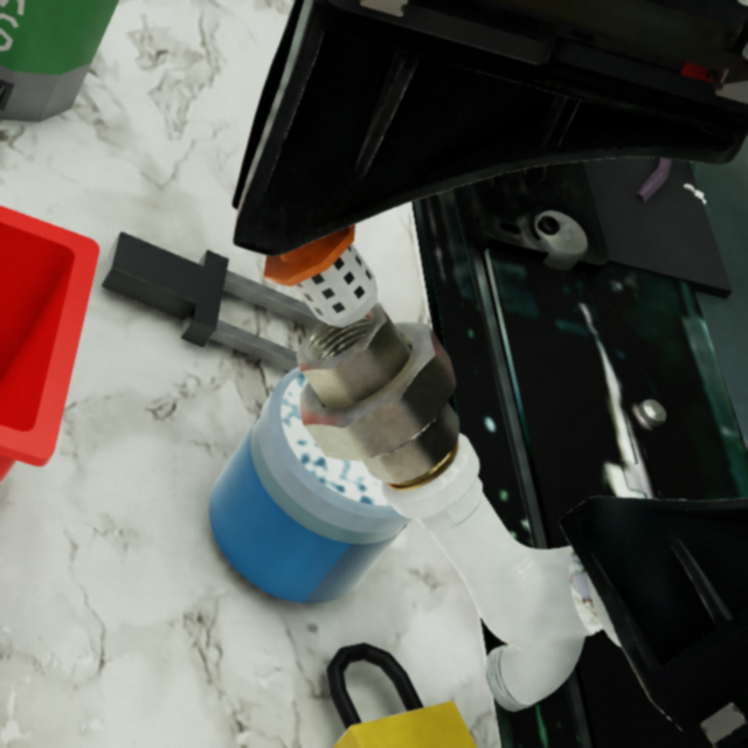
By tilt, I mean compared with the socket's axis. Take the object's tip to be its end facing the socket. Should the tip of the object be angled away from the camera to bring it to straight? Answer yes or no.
no
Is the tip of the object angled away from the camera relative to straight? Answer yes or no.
yes
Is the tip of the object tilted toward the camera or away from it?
away
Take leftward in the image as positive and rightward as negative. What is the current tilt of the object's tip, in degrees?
-2°
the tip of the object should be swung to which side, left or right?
left
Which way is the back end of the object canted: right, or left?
It's canted left.
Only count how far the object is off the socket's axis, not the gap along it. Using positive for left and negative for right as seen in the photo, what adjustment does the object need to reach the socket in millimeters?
+7.1 mm
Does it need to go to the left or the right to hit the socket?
left
